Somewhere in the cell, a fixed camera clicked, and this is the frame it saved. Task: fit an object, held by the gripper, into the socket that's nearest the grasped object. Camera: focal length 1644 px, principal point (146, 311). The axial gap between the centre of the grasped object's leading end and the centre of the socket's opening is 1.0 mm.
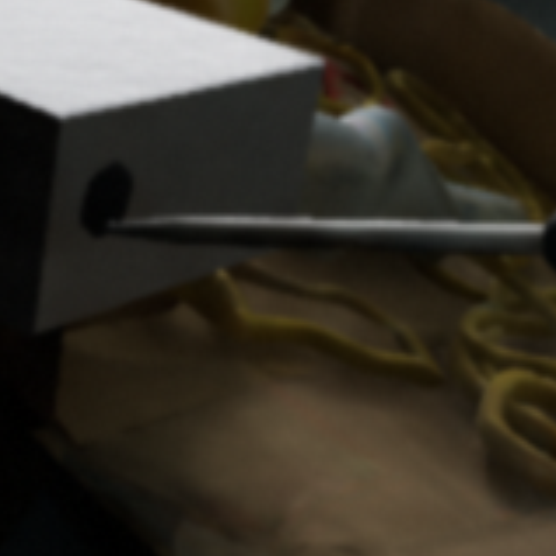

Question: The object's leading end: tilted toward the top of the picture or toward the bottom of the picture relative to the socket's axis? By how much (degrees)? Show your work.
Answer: Leading end at (109, 228)
30 mm back along its center line: (522, 240)
If it were straight, that would be at (494, 395)
The difference has a component of 152.2 px toward the top of the picture
At about 17.26 px/mm, that's 152.2 / 17.26 = 8.8 mm
Its tail end leans asin(8.8 / 30) = 17° that way, so its leading end points toward the bottom of the picture
=> 17° down
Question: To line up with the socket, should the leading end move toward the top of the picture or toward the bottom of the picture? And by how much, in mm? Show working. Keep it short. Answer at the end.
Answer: Leading end at (109, 228), socket at (107, 200)
Gap along the axis ≈ 1.0 mm
Pushed straight in, it lands at (98, 223)
Its miss has a component of 25.2 px toward the bottom of the picture
Scale that way ≈ 14.58 px/mm
Offset = 25.2 / 14.58 = 1.7 mm
=> 1.7 mm up
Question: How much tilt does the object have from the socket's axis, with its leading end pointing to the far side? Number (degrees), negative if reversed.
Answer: +4
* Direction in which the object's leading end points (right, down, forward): [-0.81, -0.05, 0.59]
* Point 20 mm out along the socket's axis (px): (349, 301)
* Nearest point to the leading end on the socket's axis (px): (117, 204)
